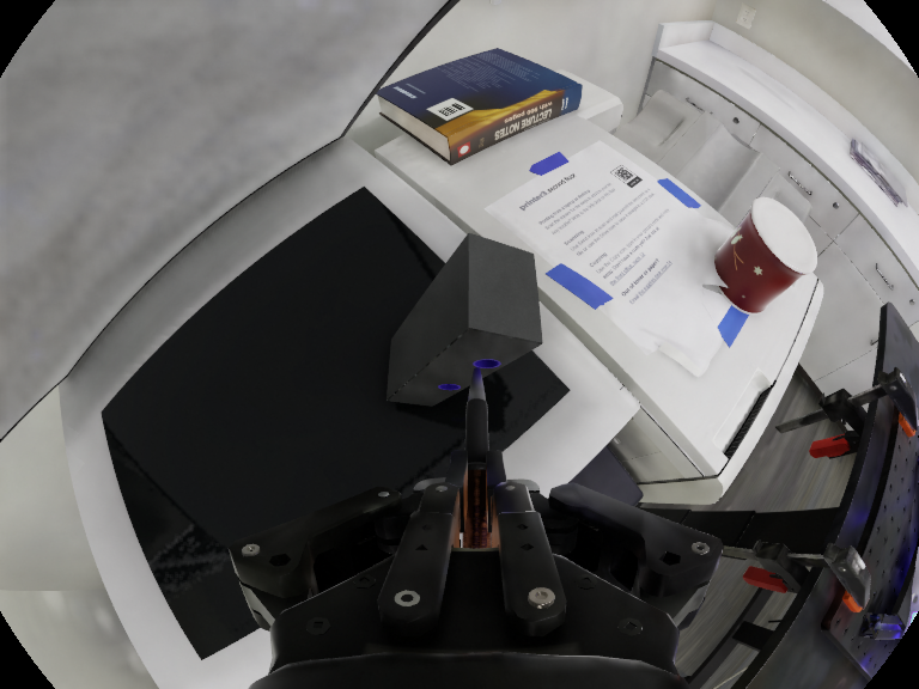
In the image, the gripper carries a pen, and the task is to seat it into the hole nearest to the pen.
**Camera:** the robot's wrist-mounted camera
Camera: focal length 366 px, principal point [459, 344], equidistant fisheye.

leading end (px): [476, 369]
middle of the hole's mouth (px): [487, 363]
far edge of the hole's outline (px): [486, 367]
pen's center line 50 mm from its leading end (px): [476, 463]
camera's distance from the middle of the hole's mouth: 18.8 cm
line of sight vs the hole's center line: 71 degrees
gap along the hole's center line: 2 mm
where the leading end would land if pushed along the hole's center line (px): [476, 365]
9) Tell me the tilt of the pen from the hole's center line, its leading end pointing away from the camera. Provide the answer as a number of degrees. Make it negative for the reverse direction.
11
